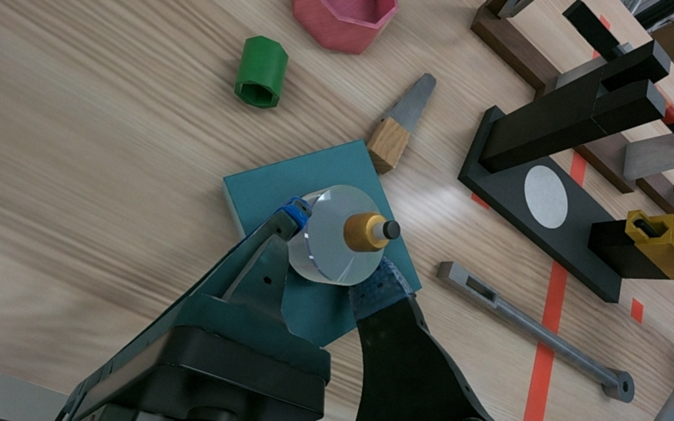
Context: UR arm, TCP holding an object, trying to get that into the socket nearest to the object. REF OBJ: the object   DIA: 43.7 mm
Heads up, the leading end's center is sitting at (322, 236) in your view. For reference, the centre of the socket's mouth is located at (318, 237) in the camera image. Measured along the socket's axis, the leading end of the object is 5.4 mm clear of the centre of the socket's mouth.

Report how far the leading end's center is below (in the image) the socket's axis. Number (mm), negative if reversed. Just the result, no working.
+0.1
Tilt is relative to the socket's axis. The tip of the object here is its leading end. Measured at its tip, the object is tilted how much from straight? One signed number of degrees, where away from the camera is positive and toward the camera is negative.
-12.1°
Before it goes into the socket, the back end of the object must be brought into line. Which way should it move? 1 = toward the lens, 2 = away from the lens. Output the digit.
1
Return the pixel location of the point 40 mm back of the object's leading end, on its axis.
(379, 231)
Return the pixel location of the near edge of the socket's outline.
(275, 248)
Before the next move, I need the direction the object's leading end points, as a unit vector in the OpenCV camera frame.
[-0.58, 0.12, 0.80]
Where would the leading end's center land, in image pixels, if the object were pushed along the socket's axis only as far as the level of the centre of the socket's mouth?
(318, 237)
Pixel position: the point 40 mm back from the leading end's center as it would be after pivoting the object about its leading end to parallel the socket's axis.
(359, 226)
